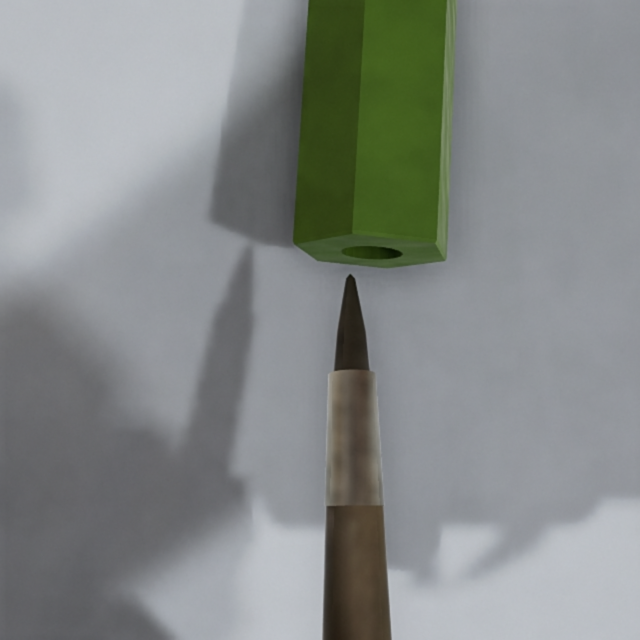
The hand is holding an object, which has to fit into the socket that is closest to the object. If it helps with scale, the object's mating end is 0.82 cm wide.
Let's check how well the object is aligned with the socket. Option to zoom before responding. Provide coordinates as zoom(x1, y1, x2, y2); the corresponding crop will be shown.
zoom(160, 220, 440, 500)
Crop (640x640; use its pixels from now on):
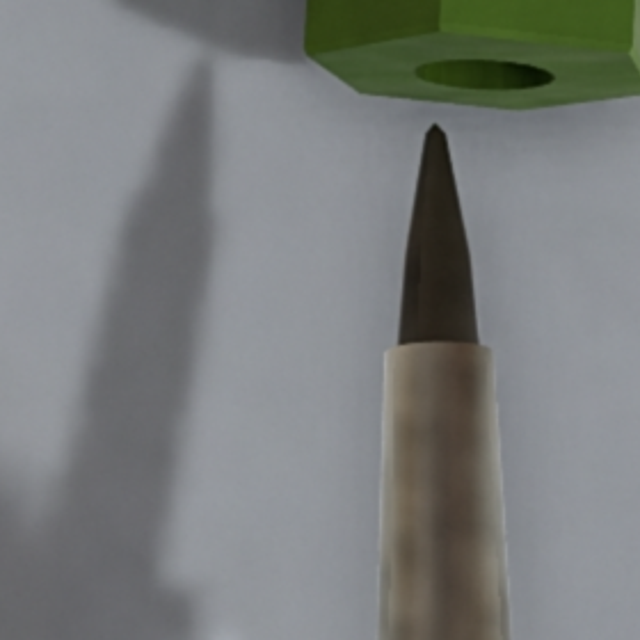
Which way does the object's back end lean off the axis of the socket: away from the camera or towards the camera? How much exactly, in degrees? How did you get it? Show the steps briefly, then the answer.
If it were straight, the object would be seen about 80° from end-on
It's seen about 71° from end-on
Its back end leans 80 - 71 = 9° towards the camera, so its leading end points away from the camera
Final answer: 9° towards
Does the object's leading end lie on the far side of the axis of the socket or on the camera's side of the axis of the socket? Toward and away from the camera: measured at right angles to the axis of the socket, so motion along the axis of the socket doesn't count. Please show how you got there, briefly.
Leading end at x=434, y=121, socket at x=483, y=75
Gap along the axis ≈ 4.3 mm
Pushed straight in, it lands at x=438, y=62
Its miss has a component of 10.3 px towards the camera
Scale that way ≈ 2.96 px/mm
Offset = 10.3 / 2.96 = 3.5 mm
Final answer: Camera's side
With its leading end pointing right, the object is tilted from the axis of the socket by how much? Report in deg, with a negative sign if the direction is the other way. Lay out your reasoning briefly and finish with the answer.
Leading end at x=434, y=121
30 mm back along its center line: x=442, y=547
If it were straight, that would be at x=411, y=546
The difference has a component of 31.8 px right
At about 14.72 px/mm, that's 31.8 / 14.72 = 2.2 mm
Its back end leans asin(2.2 / 30) = 4° that way, so its leading end points left
Final answer: -4
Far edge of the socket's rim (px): x=481, y=89
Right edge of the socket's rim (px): x=555, y=78
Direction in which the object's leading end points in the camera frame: [-0.01, -0.96, 0.27]
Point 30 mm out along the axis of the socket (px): x=462, y=484
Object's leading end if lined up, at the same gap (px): x=480, y=132
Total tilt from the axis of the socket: 10°
